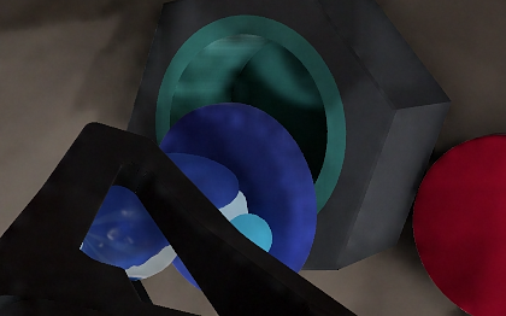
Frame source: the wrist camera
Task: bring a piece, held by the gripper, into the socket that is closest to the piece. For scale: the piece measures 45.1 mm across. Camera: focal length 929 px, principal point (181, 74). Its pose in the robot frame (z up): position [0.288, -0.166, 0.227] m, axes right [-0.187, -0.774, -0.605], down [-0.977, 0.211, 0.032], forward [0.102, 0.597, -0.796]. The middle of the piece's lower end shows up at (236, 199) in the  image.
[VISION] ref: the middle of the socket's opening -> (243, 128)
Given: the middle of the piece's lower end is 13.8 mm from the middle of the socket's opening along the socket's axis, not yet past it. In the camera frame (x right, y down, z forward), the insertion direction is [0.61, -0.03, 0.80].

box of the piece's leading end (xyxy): [166, 102, 317, 296]
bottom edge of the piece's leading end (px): (255, 296)
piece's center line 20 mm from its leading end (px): (178, 213)
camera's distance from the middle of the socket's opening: 23.1 cm
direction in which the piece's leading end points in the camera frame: [0.67, -0.05, 0.74]
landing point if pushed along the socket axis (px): (268, 191)

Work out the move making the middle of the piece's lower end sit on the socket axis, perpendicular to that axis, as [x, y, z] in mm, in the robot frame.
[16.2, 3.6, 0.0]

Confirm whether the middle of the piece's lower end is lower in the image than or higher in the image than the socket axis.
lower

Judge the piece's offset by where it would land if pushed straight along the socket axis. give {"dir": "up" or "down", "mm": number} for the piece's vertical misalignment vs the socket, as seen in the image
{"dir": "down", "mm": 16}

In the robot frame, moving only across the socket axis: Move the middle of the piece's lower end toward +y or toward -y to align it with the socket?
+y

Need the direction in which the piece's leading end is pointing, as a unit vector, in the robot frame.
[0.00, -0.09, -1.00]

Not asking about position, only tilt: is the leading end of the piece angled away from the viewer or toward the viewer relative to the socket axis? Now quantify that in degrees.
5° toward

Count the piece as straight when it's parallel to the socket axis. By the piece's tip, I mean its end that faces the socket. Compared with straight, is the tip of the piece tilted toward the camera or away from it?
The tip is tilted 5° toward the camera.

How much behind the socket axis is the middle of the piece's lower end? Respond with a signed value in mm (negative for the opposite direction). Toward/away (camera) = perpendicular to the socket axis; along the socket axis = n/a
-4

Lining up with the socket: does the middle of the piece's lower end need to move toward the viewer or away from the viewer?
away
